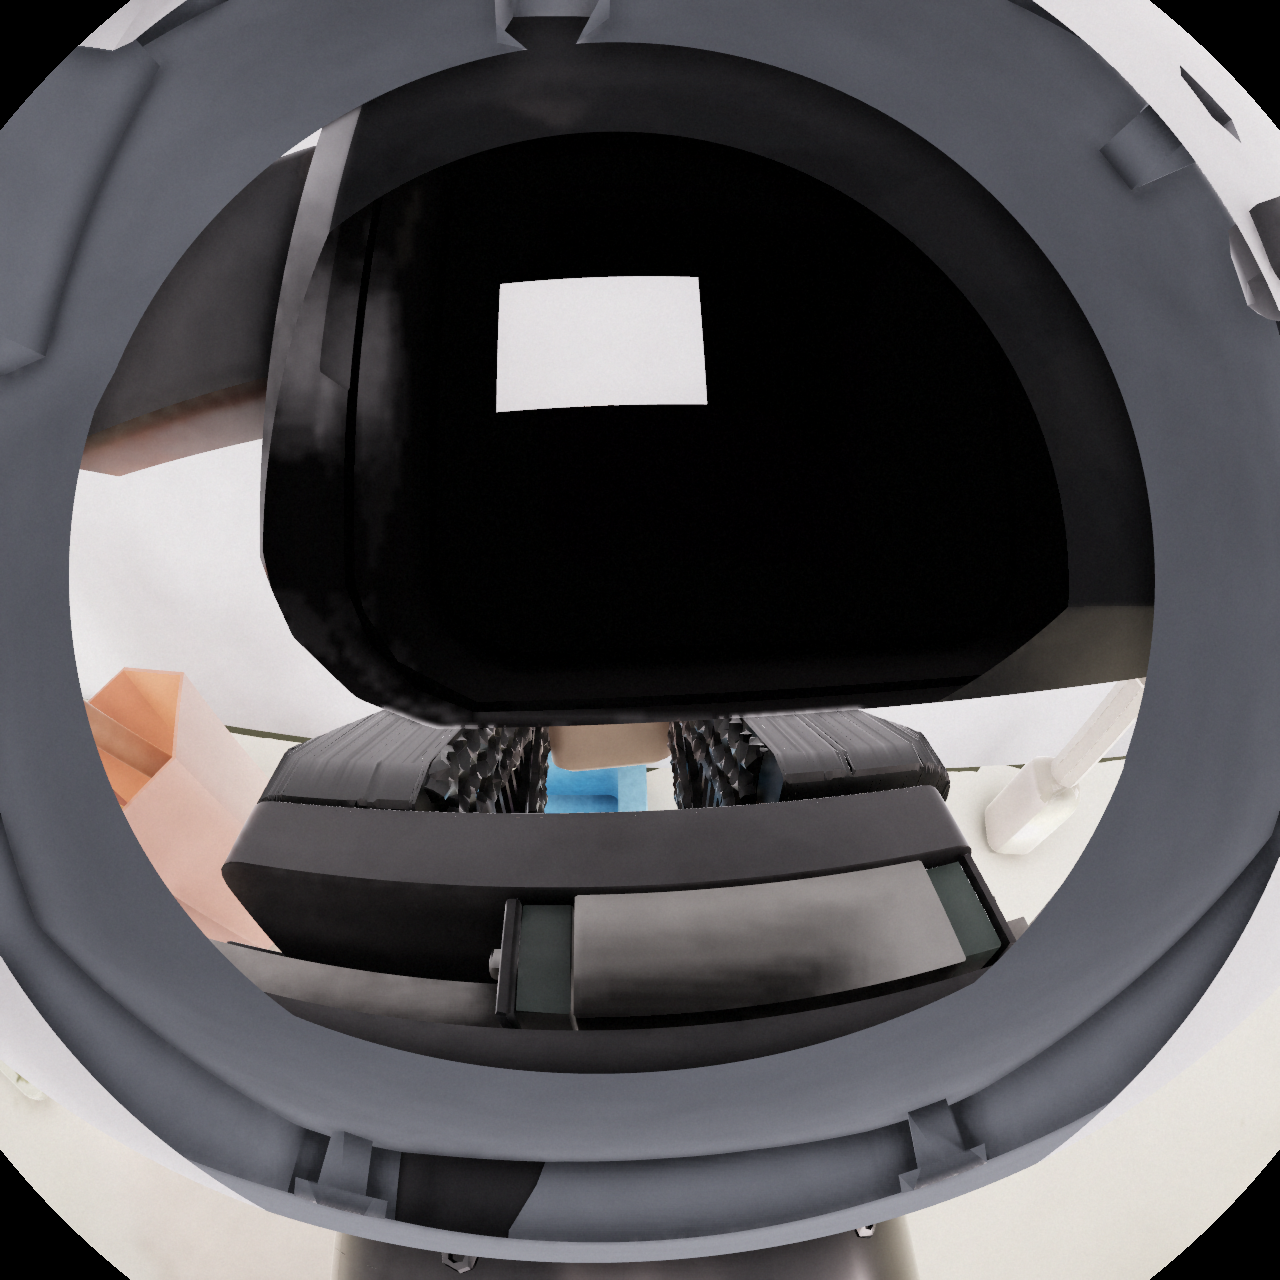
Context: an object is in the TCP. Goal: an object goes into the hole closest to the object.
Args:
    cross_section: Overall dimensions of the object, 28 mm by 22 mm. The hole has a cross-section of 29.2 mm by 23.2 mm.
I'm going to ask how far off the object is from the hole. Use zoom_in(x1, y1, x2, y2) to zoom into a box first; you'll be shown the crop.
zoom_in(450, 580, 810, 940)
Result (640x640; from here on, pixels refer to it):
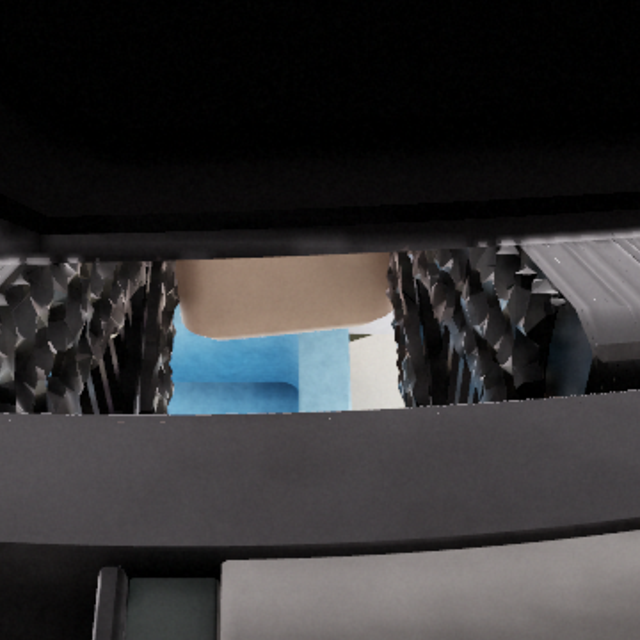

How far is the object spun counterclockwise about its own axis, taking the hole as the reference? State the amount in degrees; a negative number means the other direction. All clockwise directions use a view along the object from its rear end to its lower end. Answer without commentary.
6.9

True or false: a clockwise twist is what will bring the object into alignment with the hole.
True

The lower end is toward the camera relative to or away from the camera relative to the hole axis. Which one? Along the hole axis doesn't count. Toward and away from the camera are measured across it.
Toward

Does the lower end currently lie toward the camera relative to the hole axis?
Yes

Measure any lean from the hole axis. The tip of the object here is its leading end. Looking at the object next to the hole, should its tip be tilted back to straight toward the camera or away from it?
Its tip should be tilted back away from the camera.

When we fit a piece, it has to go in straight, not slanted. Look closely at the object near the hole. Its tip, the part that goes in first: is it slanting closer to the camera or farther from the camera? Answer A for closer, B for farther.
A

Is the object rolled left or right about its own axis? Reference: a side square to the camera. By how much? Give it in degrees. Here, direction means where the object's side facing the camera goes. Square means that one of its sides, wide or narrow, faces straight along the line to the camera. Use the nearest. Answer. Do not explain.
Right, 3.3°
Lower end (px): (284, 284)
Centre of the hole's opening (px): (209, 383)
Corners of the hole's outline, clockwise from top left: (127, 323), (299, 323), (299, 448), (113, 446)
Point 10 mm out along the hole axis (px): (202, 352)
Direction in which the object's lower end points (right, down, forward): [0.01, 0.83, 0.55]
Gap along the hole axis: 30.7 mm
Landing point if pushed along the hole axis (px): (293, 391)
